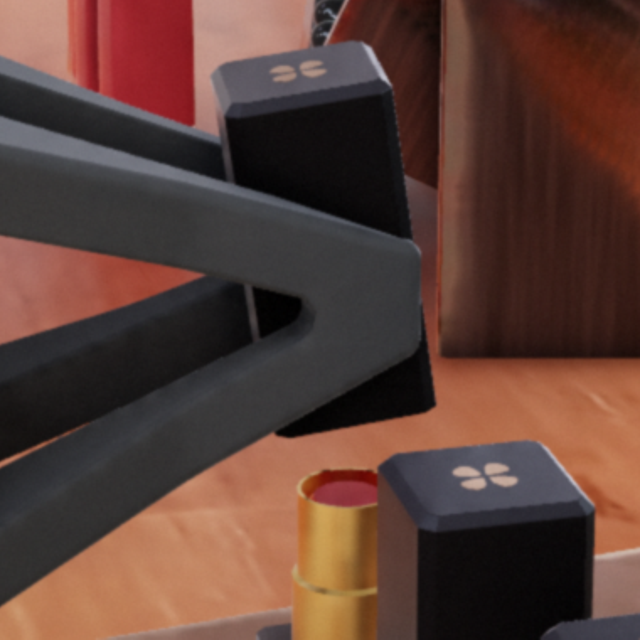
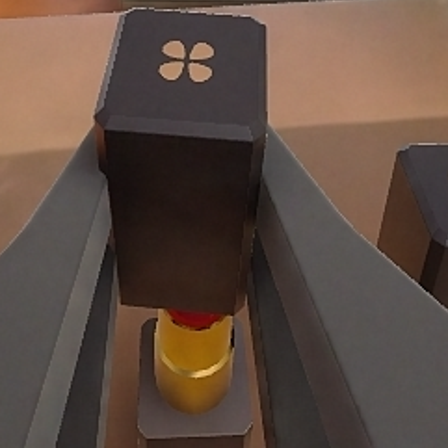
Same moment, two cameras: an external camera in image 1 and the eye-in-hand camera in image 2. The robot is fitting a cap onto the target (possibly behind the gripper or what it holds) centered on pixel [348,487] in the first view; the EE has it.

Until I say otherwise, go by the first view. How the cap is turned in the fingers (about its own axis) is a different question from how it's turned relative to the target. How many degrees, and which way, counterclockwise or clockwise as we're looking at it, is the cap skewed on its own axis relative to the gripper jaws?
7 degrees clockwise
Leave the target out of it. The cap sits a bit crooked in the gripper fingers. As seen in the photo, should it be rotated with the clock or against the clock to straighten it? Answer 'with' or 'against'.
against
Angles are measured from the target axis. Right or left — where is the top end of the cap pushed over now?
It is pushed over to the left.
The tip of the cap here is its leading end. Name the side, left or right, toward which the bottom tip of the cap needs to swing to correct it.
left
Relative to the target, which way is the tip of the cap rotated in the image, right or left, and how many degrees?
Right, 8 degrees
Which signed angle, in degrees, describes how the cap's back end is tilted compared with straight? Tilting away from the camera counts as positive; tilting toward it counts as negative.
-2°
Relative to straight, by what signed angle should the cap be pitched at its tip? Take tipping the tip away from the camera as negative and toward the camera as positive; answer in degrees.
+2°
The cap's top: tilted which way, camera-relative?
Toward the camera.
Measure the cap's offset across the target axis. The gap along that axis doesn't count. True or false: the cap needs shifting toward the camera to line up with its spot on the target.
True
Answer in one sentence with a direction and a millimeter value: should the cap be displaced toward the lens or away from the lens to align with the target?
It should be displaced 2 mm toward the lens.
